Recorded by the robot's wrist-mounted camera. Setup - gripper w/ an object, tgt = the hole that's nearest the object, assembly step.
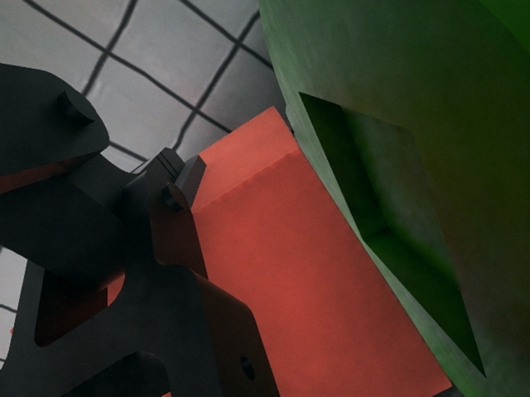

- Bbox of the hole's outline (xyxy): [296, 89, 487, 379]
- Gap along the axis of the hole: 10.0 mm
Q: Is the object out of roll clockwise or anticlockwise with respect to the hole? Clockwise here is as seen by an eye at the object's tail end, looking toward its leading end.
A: Anticlockwise
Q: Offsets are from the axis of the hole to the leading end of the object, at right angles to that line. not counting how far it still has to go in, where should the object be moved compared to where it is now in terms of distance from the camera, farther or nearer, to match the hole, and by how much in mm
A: farther, 6.4 mm
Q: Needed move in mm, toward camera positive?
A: -6.4 mm
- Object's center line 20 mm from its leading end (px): [287, 248]
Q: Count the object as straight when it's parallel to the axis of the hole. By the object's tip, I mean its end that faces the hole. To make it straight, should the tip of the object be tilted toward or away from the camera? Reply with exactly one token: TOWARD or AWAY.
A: AWAY
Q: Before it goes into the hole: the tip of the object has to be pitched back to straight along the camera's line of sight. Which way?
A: Away from the lens
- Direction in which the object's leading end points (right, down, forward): [0.83, -0.53, -0.17]
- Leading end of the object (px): [344, 214]
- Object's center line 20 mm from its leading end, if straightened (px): [284, 246]
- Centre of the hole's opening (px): [375, 209]
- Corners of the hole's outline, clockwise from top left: [296, 89], [412, 131], [487, 379], [362, 239]
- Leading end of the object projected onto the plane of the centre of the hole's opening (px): [374, 198]
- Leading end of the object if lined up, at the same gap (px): [347, 225]
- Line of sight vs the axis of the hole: 77°
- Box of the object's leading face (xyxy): [272, 101, 454, 386]
